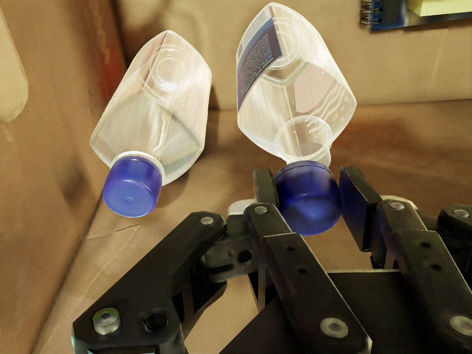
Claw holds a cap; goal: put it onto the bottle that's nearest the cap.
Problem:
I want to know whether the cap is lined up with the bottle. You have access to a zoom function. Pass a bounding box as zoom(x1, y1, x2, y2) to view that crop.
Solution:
zoom(250, 120, 360, 230)
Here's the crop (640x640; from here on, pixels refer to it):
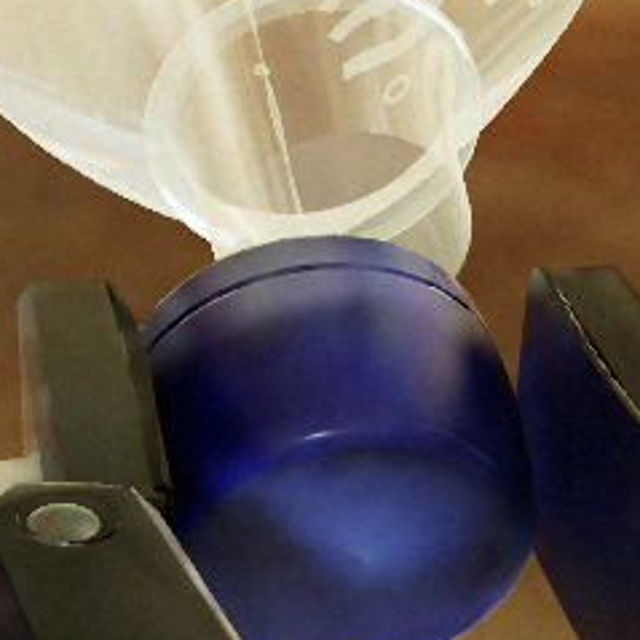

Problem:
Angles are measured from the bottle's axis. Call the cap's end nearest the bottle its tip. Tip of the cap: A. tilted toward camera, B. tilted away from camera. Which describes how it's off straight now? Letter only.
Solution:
A

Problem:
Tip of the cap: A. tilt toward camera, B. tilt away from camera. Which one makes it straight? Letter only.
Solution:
B

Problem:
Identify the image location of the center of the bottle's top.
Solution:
[344, 239]

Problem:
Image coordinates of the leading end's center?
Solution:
[302, 367]

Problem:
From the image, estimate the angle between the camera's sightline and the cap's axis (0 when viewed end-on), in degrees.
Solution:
44

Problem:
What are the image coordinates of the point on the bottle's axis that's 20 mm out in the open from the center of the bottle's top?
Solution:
[383, 384]

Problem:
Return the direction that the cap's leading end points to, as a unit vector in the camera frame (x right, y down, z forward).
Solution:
[-0.02, -0.67, 0.74]

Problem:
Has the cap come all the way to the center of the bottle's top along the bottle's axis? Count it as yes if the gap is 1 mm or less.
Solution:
no

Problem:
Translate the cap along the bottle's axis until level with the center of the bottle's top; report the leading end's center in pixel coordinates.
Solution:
[273, 240]

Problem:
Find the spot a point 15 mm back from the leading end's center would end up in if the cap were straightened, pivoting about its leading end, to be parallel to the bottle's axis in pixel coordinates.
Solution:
[330, 491]
